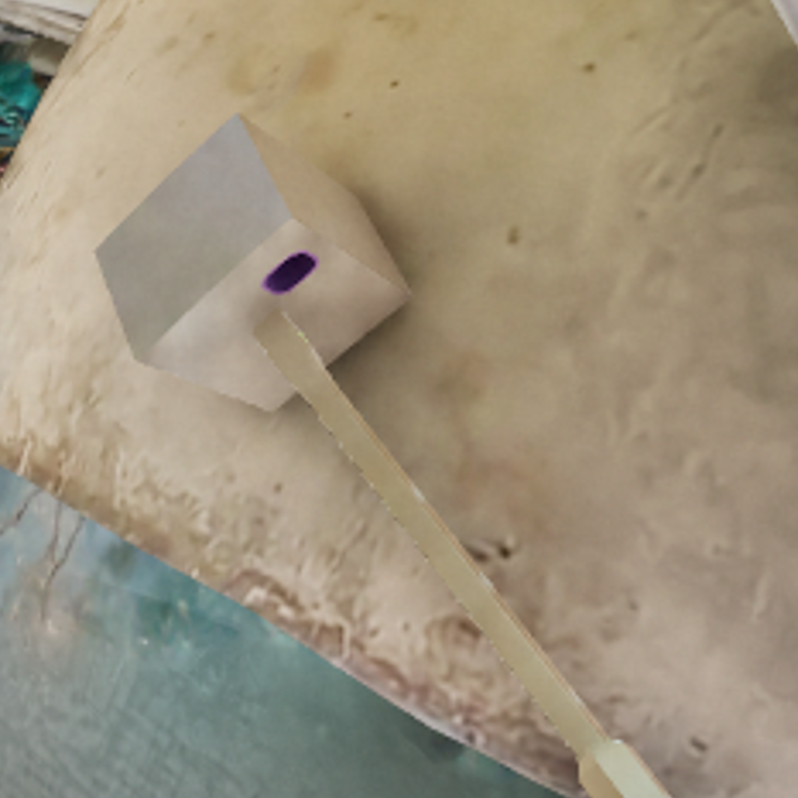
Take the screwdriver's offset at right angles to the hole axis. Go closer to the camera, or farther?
Closer.
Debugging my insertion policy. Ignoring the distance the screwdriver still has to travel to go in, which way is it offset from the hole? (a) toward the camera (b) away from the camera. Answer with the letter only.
b
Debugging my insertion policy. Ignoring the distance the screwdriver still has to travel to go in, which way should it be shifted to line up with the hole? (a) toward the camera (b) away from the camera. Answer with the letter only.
a
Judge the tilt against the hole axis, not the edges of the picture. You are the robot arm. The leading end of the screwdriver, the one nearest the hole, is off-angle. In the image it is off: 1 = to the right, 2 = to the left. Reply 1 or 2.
2
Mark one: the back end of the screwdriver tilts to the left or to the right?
right
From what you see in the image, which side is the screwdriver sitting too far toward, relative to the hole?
The left
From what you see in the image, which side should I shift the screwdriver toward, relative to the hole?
The right
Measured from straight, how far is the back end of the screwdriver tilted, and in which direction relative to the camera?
2°, toward the camera
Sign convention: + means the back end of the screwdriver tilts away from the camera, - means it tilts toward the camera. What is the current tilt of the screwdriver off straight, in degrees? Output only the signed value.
-2
